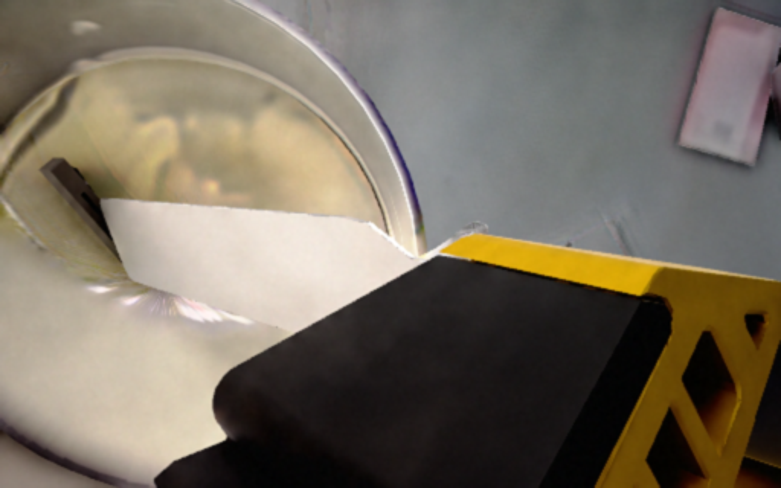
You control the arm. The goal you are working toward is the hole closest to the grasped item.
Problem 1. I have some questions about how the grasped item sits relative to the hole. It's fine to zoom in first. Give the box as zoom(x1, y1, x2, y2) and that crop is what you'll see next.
zoom(0, 60, 300, 360)
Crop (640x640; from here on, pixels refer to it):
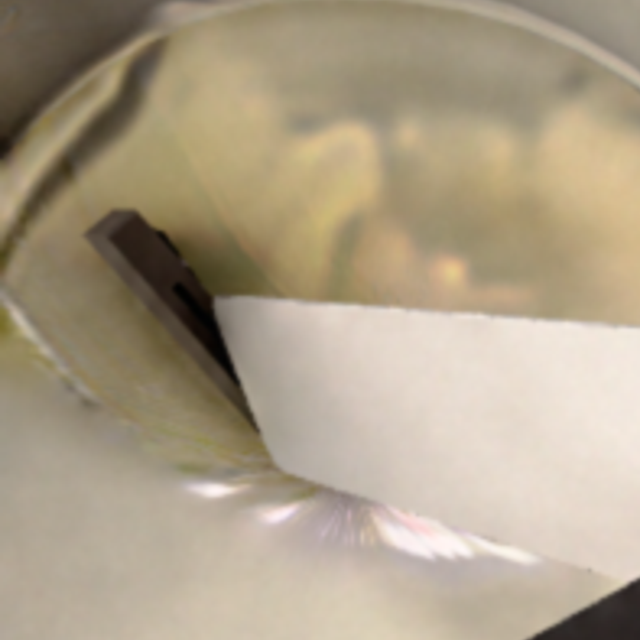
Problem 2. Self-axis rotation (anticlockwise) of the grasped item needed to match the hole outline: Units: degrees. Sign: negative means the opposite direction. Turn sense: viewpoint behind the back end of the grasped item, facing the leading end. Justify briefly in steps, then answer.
Across its leading end, its midline runs from [213, 308] to [270, 454]
Matched to the hole, that would run from [189, 322] to [294, 439]
So it's rolled about 20° clockwise
So: 20
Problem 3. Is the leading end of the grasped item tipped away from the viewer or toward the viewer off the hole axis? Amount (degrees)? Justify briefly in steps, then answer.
Leading end at [242, 382]
50 mm back along its center line: [321, 399]
If it were straight, that would be at [339, 400]
The difference has a component of 17.2 px toward the viewer
At about 5.13 px/mm, that's 17.2 / 5.13 = 3.4 mm
Its back end leans asin(3.4 / 50) = 4° that way, so its leading end points away from the viewer
So: Away, 4°
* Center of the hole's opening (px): [238, 357]
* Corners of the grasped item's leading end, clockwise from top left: [211, 309], [215, 307], [273, 453], [268, 455]
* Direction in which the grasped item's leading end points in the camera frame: [-0.55, -0.07, 0.83]
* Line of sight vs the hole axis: 20°
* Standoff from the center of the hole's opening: 6.3 mm
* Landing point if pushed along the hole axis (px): [231, 380]
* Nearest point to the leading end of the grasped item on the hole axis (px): [249, 359]
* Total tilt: 4°
